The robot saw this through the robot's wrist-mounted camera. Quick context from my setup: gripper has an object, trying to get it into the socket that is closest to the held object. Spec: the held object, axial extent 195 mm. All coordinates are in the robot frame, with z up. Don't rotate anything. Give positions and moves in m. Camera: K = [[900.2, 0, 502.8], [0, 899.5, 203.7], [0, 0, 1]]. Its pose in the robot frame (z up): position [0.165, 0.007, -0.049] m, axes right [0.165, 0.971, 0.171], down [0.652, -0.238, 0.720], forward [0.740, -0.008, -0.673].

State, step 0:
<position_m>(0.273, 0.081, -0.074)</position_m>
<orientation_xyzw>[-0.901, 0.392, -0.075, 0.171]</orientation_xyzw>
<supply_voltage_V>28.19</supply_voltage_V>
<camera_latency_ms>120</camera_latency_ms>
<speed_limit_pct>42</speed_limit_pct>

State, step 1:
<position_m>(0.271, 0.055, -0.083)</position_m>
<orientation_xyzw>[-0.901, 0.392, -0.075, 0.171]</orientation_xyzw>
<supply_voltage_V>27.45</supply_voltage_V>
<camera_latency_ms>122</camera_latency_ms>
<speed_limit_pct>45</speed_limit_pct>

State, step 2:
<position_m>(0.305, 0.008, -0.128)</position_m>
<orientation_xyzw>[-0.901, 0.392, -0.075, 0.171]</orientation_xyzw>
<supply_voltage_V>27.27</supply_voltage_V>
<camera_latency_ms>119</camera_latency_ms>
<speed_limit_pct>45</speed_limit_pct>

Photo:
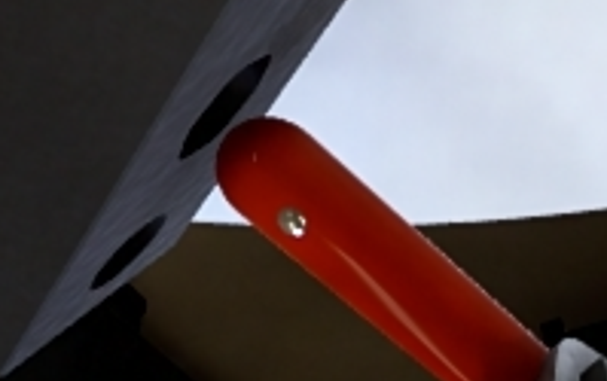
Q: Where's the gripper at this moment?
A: (0.305, 0.008, -0.128)
